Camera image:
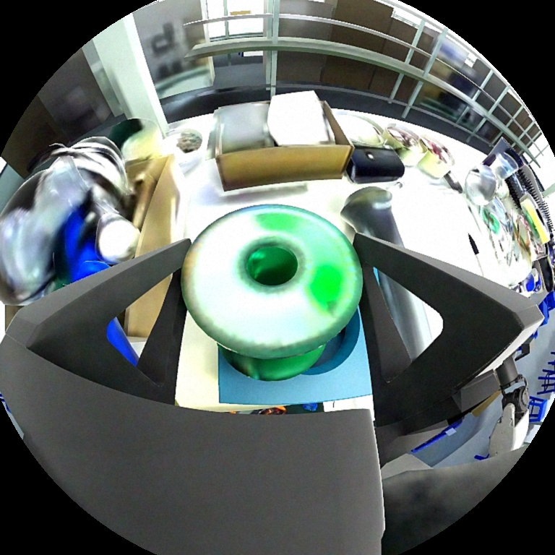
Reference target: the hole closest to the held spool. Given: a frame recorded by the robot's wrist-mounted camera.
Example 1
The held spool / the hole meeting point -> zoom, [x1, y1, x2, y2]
[140, 190, 420, 470]
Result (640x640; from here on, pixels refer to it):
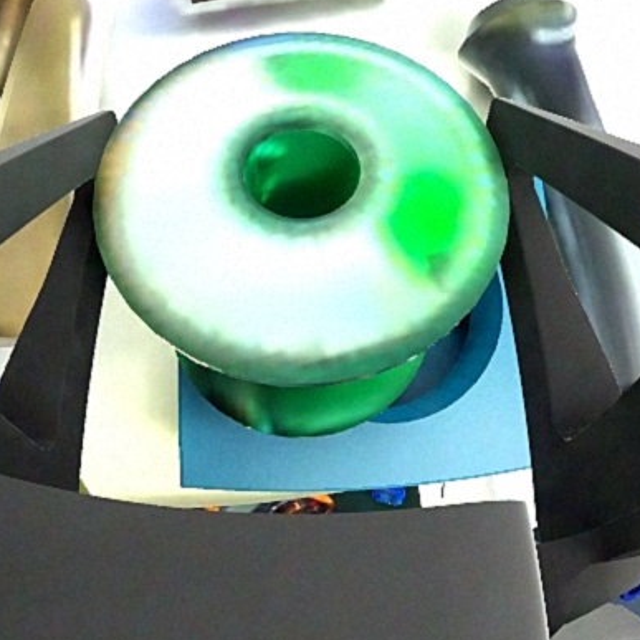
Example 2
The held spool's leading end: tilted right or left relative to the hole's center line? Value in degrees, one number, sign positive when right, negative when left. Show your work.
Leading end at [300, 306]
50 mm back along its center line: [301, 226]
If it were straight, that would be at [303, 291]
The difference has a component of 2.5 px left
At about 4.83 px/mm, that's 2.5 / 4.83 = 0.5 mm
Its tail end leans asin(0.5 / 50) = 1° that way, so its leading end points right
Answer: 1
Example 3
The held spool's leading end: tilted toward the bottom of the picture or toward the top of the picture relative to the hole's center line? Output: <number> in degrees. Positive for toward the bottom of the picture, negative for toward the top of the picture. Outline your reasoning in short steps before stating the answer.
Leading end at [300, 306]
50 mm back along its center line: [301, 226]
If it were straight, that would be at [303, 291]
The difference has a component of 66.0 px toward the top of the picture
At about 4.76 px/mm, that's 66.0 / 4.76 = 13.9 mm
Its tail end leans asin(13.9 / 50) = 16° that way, so its leading end points toward the bottom of the picture
Answer: 16
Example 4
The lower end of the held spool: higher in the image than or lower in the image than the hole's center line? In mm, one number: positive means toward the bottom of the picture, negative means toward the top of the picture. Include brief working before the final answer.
Leading end at [300, 306], hole at [394, 305]
Gap along the axis ≈ 13.0 mm
Pushed straight in, it lands at [300, 309]
Its miss has a component of 2.6 px toward the bottom of the picture
Scale that way ≈ 2.96 px/mm
Offset = 2.6 / 2.96 = 0.9 mm
Answer: 0.9
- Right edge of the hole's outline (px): [503, 301]
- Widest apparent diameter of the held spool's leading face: 258 px
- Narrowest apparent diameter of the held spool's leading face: 240 px
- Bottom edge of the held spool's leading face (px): [300, 438]
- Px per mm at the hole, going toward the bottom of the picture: 2.9
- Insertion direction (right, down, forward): [-0.04, 0.28, 0.96]
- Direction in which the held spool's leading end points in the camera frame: [-0.03, 0.54, 0.84]
